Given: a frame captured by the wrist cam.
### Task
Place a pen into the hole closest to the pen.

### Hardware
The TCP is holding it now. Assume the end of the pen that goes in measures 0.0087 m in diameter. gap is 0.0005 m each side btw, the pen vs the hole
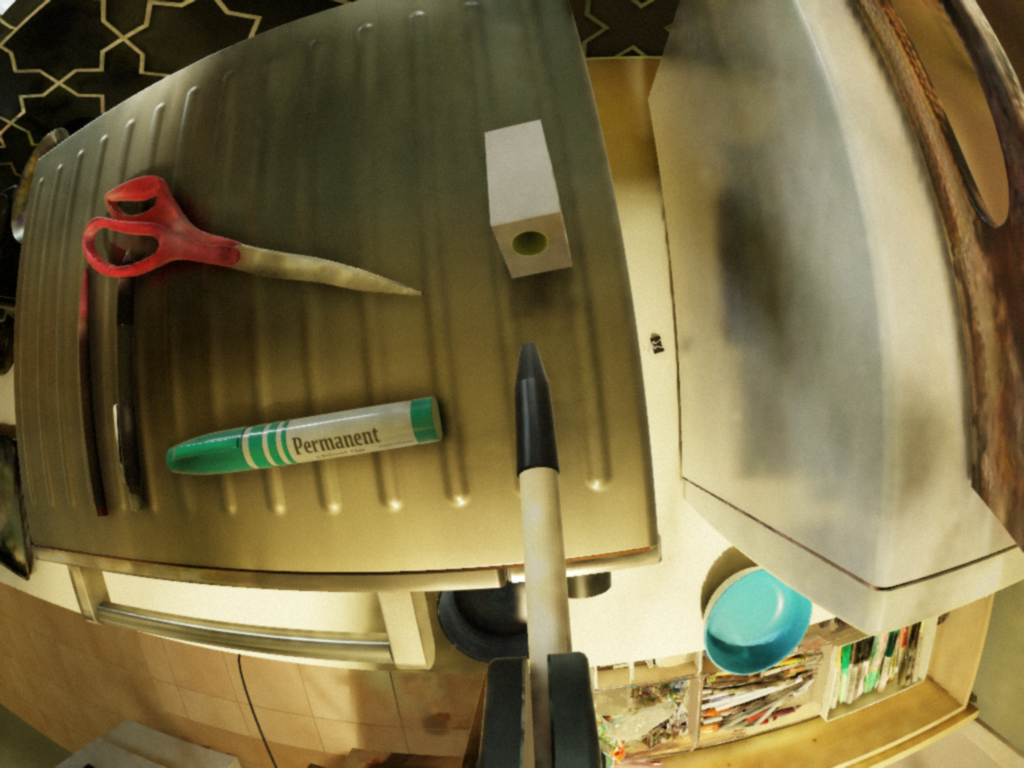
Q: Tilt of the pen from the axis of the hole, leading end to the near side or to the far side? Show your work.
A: If it were straight, the pen would be seen about 59° from end-on
It's seen about 52° from end-on
Its rear end leans 59 - 52 = 7° to the near side, so its leading end points to the far side
Answer: Far side

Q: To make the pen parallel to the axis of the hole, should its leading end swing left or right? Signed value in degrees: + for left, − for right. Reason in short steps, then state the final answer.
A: Leading end at [528, 346]
50 mm back along its center line: [543, 550]
If it were straight, that would be at [549, 555]
The difference has a component of 4.1 px left
At about 4.96 px/mm, that's 4.1 / 4.96 = 0.8 mm
Its rear end leans asin(0.8 / 50) = 1° that way, so its leading end points right
Answer: 1

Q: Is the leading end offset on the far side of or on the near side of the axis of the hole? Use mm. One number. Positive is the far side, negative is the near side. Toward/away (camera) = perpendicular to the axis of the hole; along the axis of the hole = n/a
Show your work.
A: Leading end at [528, 346], hole at [529, 243]
Gap along the axis ≈ 29.4 mm
Pushed straight in, it lands at [518, 256]
Its miss has a component of 11.8 px to the far side
Scale that way ≈ 2.42 px/mm
Offset = 11.8 / 2.42 = 4.9 mm
Answer: 4.9

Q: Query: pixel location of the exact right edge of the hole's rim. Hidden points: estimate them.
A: [547, 241]

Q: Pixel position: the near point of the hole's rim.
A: [528, 231]

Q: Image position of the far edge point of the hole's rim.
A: [530, 255]

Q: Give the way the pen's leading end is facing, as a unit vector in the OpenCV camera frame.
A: [-0.04, -0.83, 0.55]
